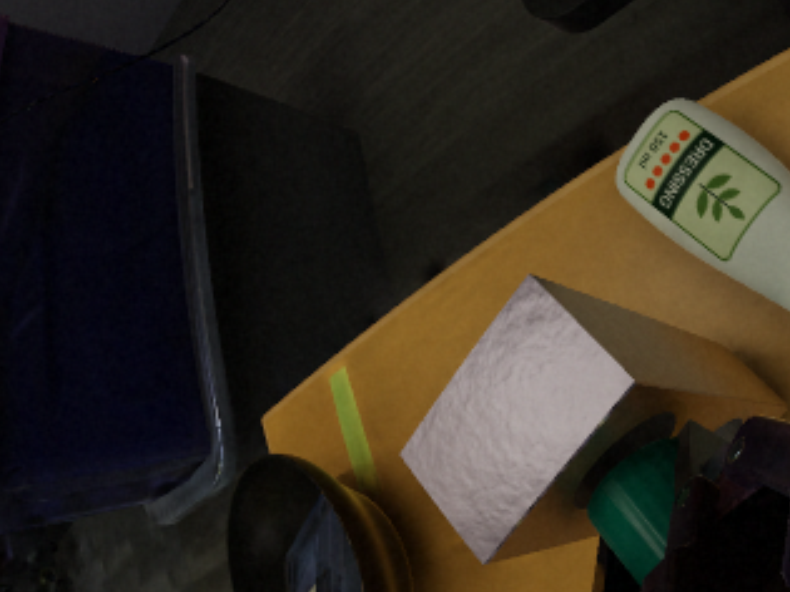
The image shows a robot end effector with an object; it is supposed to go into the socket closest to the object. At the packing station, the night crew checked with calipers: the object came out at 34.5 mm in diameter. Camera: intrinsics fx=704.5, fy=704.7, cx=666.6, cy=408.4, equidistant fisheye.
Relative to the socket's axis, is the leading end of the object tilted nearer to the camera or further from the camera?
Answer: Further
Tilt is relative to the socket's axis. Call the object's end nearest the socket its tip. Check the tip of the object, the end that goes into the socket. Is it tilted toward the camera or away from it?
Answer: Away from it
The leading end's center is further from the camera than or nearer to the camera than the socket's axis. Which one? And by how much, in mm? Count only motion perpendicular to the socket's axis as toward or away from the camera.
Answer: Can't tell exactly from this view: somewhere between 6 mm nearer and 4 mm further. I'd look again from closer, or from another side.
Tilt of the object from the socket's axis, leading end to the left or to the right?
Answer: Right
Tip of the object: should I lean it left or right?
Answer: Left.
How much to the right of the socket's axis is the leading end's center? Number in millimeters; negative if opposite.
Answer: -1
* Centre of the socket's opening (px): (626,461)
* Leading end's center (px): (637,479)
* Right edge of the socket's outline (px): (675,415)
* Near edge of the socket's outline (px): (611,445)
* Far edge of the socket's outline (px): (638,475)
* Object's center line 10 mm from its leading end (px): (658,505)
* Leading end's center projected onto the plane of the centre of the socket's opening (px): (624,465)
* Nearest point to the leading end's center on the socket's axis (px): (638,475)
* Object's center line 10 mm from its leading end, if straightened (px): (661,505)
